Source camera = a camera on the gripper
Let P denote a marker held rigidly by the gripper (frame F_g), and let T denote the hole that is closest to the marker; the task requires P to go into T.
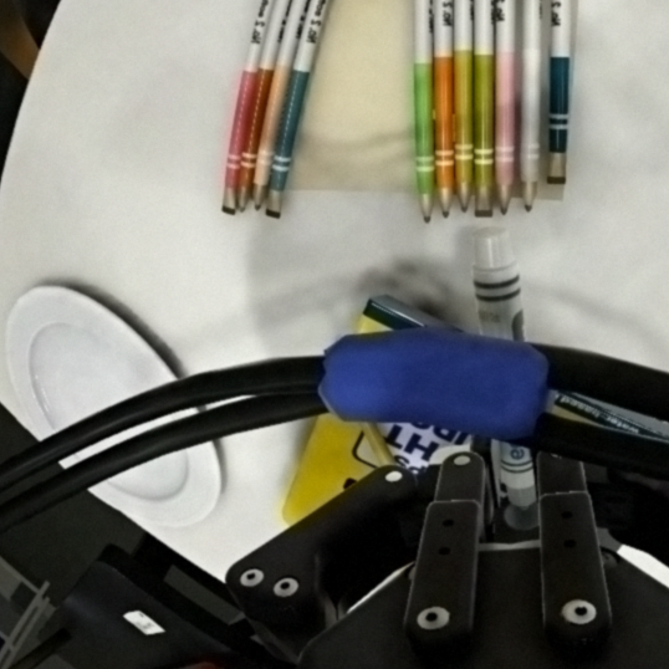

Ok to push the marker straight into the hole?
No. Swing the marker's rear end 8.0° to the left, pivoting on its leading end. Then guide it straight in.
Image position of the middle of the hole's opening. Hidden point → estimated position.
(525, 512)
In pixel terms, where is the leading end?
(524, 508)
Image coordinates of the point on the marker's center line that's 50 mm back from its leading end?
(512, 409)
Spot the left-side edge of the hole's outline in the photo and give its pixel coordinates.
(505, 518)
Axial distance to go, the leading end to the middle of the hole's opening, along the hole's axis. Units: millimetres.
1 mm
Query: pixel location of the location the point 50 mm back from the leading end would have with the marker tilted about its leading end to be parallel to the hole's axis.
(491, 413)
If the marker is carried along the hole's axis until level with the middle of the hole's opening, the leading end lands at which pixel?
(525, 510)
